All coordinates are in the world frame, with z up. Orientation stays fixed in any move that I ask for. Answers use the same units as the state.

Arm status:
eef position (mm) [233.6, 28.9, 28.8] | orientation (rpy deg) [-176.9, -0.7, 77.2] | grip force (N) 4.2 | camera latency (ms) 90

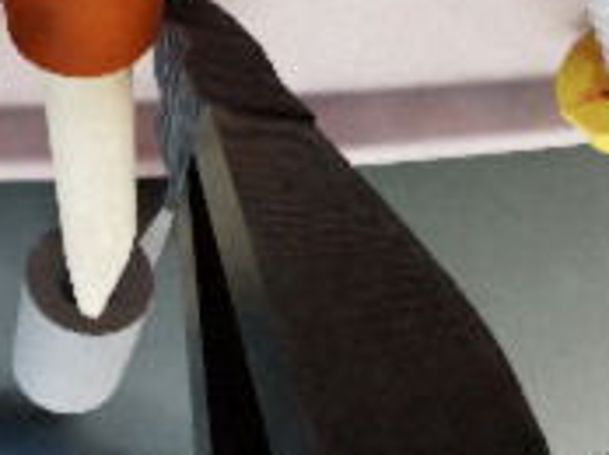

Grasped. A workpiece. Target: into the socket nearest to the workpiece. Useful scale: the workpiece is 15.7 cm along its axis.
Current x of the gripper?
233.6 mm
